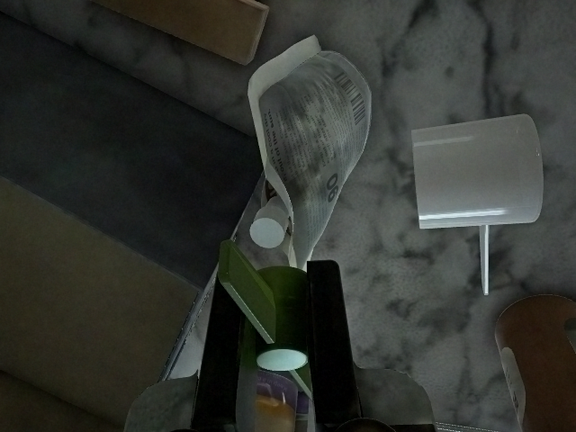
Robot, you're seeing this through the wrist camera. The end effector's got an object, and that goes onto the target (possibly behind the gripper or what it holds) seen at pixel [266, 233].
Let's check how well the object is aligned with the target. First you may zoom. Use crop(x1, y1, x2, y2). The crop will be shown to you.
crop(170, 170, 390, 390)
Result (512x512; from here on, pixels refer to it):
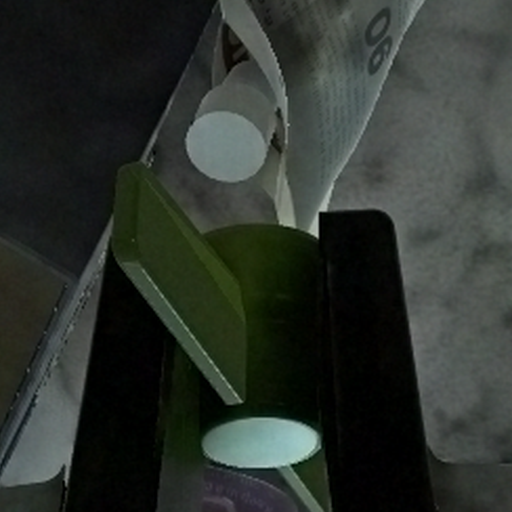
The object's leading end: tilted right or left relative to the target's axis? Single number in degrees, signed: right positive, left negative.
-16
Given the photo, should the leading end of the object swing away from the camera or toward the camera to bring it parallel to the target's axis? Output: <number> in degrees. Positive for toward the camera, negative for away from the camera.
-17
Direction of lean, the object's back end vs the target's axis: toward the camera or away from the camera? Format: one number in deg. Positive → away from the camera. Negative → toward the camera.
17
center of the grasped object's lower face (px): (255, 258)
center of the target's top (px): (225, 147)
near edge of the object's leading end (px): (281, 212)
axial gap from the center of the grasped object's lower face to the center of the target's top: 20 mm
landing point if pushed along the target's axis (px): (286, 161)
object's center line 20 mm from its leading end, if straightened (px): (213, 390)
